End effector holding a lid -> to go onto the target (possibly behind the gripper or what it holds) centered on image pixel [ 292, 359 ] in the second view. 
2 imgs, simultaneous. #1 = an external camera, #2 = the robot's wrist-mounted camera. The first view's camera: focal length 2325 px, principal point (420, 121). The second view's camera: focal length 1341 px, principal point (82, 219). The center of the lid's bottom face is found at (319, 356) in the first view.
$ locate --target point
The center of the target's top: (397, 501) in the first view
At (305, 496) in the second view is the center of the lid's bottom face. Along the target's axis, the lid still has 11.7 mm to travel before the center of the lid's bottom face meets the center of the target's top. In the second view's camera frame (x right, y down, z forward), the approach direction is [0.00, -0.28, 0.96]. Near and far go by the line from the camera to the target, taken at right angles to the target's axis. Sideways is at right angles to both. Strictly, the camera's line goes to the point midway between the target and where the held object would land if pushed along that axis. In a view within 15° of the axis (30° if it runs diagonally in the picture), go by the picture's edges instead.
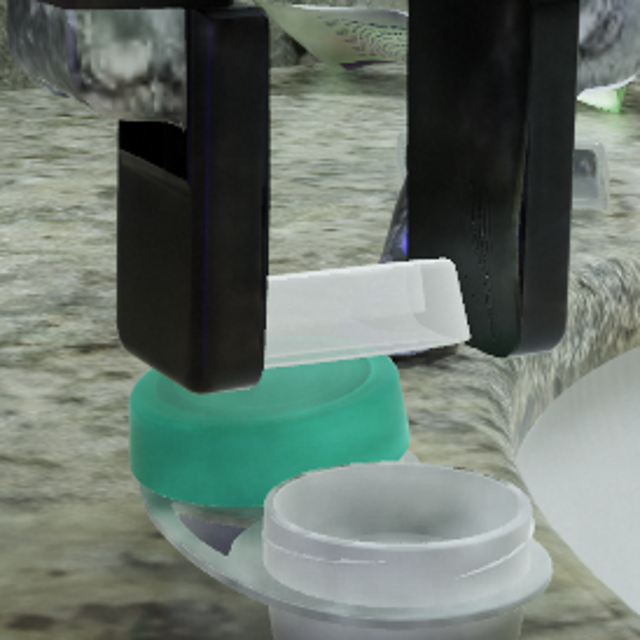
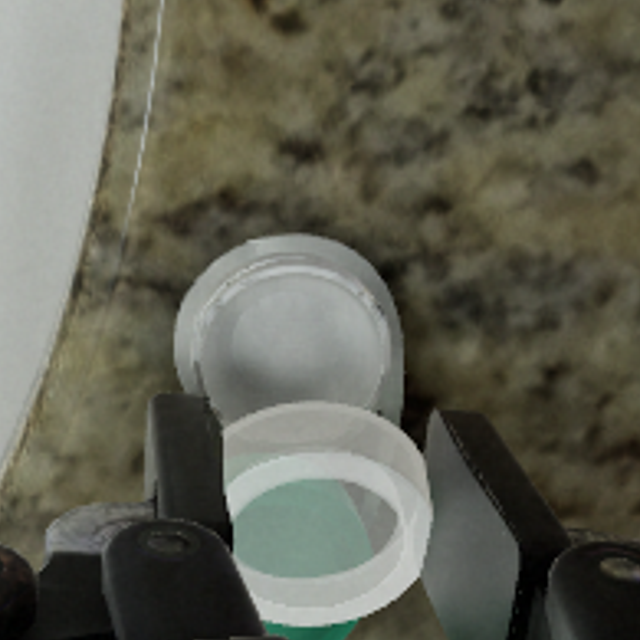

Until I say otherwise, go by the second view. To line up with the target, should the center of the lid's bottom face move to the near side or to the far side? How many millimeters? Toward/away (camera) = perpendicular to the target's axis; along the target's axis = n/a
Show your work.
The second view: leading end at (305, 496), target at (292, 359)
The first view: leading end at (319, 356), target at (397, 501)
Let g be the gap along the axis, d the offset away from the second view's camera, and s the offset to the right in the second view
s ≈ -4.4 mm
In the second view it looks 17.1 mm out along the axis: 0.4 g + 0.91 d + 0.03 s = 17.1
In the first view it looks 14.8 mm out along the axis: 0.95 g + 0.19 d - 0.26 s = 14.8
Solving: g = 11.6 mm, d = 13.8 mm
Answer: 13.8 mm to the near side

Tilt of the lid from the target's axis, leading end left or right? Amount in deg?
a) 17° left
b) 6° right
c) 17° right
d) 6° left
b

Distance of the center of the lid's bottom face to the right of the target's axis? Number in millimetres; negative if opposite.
-4.4

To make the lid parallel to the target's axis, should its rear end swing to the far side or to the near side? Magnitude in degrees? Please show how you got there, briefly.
If it were straight, the lid would be seen about 29° from end-on
It's seen about 43° from end-on
Its rear end leans 43 - 29 = 14° to the far side, so its leading end points to the near side
Answer: 14° to the near side
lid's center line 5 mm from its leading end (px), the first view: (314, 309)
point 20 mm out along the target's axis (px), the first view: (400, 308)
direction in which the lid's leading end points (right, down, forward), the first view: [0.11, 0.99, -0.06]
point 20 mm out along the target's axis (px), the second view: (316, 421)
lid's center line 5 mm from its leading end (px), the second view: (310, 523)
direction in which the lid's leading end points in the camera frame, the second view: [0.02, -0.51, 0.86]
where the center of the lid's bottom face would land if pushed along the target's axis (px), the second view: (292, 455)
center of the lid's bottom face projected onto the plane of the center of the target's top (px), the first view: (318, 464)
